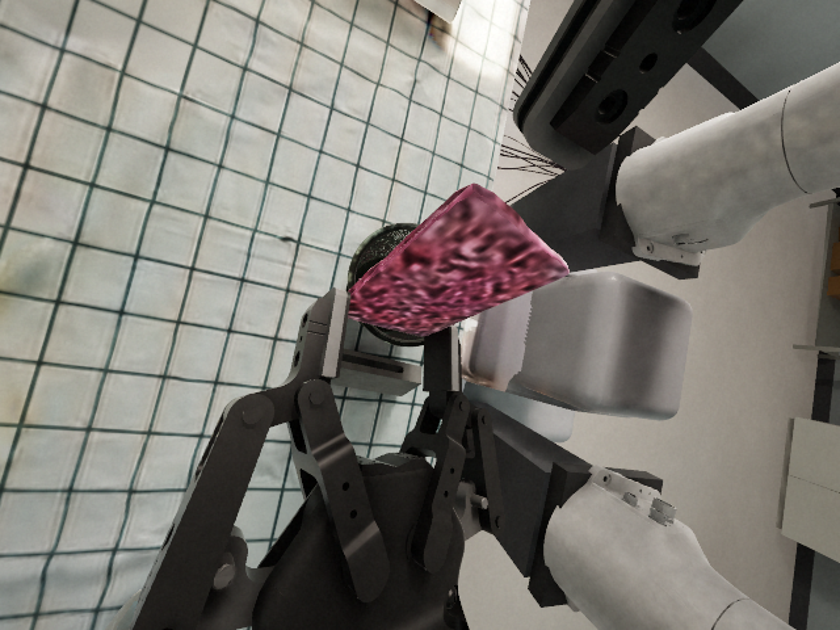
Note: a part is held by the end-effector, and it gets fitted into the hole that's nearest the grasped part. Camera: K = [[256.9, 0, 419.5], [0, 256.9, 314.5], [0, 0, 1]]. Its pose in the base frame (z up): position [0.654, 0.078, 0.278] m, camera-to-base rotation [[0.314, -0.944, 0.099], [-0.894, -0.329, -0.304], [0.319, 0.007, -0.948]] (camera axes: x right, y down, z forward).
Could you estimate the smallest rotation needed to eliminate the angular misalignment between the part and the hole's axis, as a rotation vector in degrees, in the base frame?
[-8, 6, 6]
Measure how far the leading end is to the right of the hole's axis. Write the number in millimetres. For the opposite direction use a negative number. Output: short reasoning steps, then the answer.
Leading end at (382, 324), hole at (372, 363)
Gap along the axis ≈ 87.2 mm
Pushed straight in, it lands at (340, 375)
Its miss has a component of 29.4 px to the left
Scale that way ≈ 1.17 px/mm
Offset = 29.4 / 1.17 = 25.1 mm
=> -25.1
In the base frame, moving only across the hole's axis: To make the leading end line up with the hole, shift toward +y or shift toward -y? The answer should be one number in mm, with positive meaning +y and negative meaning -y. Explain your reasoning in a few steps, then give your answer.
Move to the right ≈ 25.1 mm, along [0.05, -0.99, -0.10]
Move toward the bottom of the picture ≈ -15.9 mm, along [-0.83, -0.10, 0.55]
y: 25.1 × -0.99 + -15.9 × -0.1 = -23.3 mm
=> -23.3
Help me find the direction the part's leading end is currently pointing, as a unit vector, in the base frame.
[-0.45, 0.23, -0.86]
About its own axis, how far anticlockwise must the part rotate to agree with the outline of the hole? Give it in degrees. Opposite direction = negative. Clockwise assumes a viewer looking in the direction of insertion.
-7
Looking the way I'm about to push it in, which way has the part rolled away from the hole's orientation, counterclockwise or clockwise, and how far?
Counterclockwise, 7°.
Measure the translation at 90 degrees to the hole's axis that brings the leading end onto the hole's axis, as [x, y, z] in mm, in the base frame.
[14.4, -23.4, -11.3]
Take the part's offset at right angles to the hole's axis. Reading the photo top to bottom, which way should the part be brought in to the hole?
Toward the top
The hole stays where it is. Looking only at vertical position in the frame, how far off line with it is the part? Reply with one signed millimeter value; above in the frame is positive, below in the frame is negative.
-15.9 mm
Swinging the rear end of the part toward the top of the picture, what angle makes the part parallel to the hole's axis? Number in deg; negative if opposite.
+7
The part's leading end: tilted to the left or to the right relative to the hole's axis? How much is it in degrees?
Left, 10 degrees
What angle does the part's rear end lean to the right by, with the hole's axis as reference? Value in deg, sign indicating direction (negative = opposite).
+10
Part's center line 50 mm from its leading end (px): (443, 287)
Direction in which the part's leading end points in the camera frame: [-0.63, 0.34, 0.70]
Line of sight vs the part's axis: 37 degrees
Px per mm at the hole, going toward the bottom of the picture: 1.1
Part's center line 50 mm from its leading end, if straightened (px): (427, 268)
